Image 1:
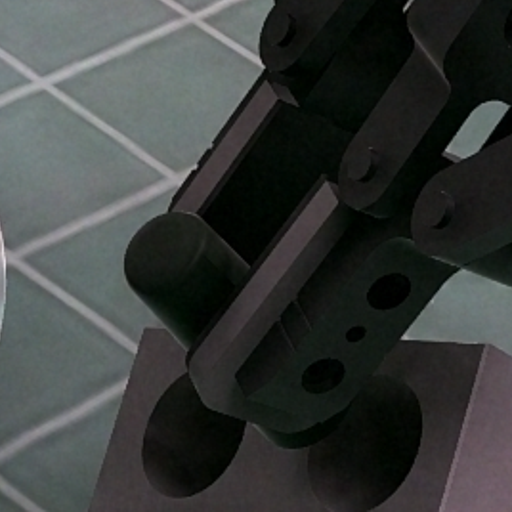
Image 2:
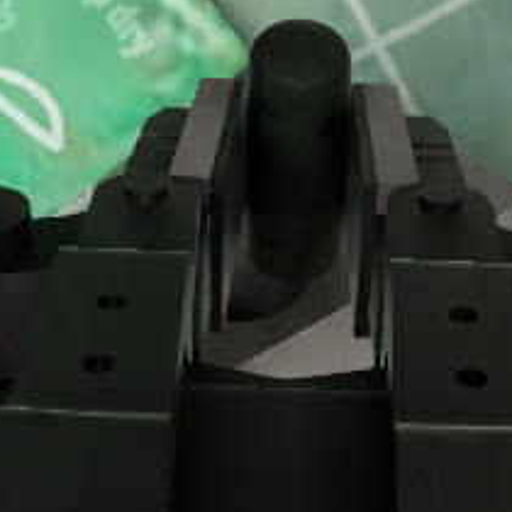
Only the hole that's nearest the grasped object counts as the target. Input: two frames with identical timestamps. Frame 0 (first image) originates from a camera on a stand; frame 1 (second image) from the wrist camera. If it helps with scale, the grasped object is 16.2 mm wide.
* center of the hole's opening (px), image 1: (364, 444)
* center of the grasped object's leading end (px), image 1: (306, 401)
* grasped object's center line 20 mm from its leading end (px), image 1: (240, 331)
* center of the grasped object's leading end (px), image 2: (294, 241)
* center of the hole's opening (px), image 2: (240, 277)
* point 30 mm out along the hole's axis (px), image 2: (234, 123)
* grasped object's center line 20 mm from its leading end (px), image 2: (296, 159)
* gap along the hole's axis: 6.0 mm
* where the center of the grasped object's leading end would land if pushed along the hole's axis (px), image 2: (294, 269)
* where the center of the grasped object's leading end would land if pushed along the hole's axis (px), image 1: (332, 415)

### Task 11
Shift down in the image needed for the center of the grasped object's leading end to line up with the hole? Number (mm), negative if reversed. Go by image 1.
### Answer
1.6

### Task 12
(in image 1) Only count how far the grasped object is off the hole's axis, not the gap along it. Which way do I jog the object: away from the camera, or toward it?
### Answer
toward

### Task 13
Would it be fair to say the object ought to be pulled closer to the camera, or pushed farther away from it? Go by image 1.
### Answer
pulled

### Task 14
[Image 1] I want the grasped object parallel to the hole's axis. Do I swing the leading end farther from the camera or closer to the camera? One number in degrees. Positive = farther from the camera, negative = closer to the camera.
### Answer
-4

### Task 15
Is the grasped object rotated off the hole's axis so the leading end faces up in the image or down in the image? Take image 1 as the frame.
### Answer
down

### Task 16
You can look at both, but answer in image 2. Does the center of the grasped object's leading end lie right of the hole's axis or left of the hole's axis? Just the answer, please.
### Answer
right

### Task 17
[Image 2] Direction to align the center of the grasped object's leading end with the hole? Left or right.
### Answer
left

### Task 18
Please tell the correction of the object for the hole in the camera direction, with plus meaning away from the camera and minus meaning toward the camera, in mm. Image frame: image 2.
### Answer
-1.6 mm

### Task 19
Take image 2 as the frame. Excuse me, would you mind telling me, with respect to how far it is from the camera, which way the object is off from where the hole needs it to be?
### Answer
Too far from the camera
